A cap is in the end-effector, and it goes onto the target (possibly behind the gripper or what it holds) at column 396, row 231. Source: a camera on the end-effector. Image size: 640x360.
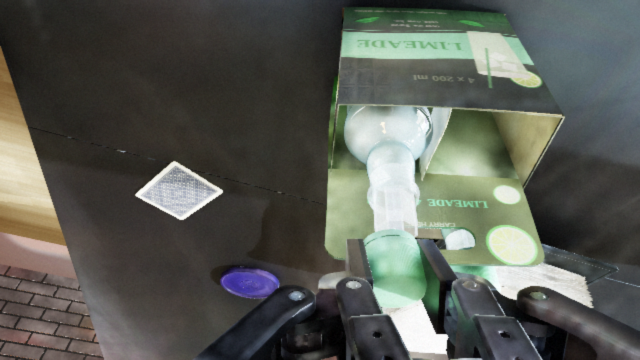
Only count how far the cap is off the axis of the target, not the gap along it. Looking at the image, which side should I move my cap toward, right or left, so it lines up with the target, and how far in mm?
Right, 3.9 mm

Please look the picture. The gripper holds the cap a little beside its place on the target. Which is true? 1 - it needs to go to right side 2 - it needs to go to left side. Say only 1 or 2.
1

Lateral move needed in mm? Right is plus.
3.9 mm

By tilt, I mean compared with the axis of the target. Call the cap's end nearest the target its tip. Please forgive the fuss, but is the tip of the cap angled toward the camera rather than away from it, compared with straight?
No

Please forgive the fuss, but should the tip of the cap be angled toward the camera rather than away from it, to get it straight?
Yes

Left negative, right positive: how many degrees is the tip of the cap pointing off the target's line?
-4°
